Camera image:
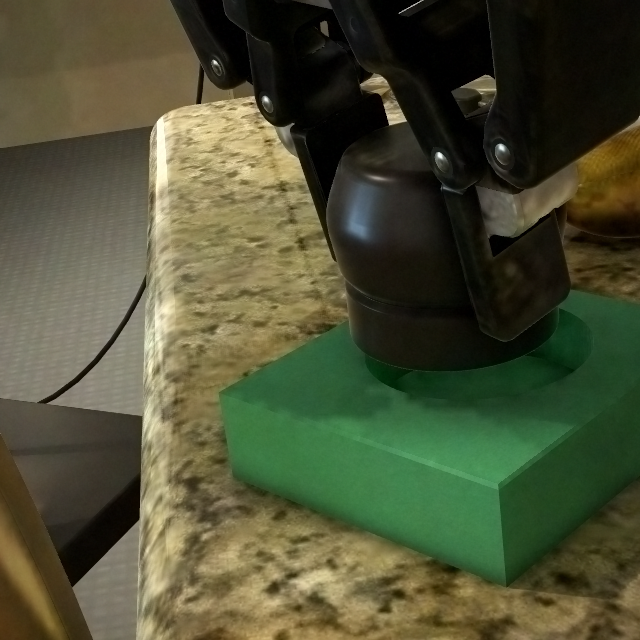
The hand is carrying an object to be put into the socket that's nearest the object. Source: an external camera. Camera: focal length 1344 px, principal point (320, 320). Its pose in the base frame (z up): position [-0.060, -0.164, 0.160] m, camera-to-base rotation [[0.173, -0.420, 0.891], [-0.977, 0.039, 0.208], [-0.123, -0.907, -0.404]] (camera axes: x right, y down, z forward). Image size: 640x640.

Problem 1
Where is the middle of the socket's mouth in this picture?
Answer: (477, 345)

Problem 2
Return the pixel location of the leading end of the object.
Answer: (453, 324)

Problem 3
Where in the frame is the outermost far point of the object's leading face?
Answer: (450, 282)

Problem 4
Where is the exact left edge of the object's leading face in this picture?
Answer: (349, 331)

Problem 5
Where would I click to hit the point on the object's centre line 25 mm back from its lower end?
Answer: (447, 222)

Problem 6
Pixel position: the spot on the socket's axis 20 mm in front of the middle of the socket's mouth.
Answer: (471, 266)

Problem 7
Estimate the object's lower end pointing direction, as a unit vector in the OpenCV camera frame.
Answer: [0.10, 0.90, 0.42]

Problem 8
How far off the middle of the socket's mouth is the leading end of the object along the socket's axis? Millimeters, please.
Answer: 9.1 mm

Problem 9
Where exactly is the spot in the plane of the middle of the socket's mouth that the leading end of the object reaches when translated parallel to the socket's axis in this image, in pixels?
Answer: (457, 360)

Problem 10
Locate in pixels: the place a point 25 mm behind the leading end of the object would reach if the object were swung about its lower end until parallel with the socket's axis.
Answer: (444, 221)

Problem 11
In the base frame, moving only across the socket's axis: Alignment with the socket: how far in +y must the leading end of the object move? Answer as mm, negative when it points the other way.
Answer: -4.3

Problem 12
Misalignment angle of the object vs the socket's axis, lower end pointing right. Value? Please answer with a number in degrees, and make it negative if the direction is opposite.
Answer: -1

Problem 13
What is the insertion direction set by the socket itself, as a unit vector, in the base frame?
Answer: [0.00, 0.00, -1.00]

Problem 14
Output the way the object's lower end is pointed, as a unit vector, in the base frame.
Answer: [0.02, 0.03, -1.00]

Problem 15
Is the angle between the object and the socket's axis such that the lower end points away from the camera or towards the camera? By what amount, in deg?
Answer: away, 1°

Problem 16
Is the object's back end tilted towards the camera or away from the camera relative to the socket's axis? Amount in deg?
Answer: towards, 1°

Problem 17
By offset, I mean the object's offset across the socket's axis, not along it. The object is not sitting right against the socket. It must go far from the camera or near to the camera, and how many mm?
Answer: Far from the camera, by 6.8 mm.

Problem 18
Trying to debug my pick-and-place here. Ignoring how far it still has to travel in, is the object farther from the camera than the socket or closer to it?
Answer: Closer
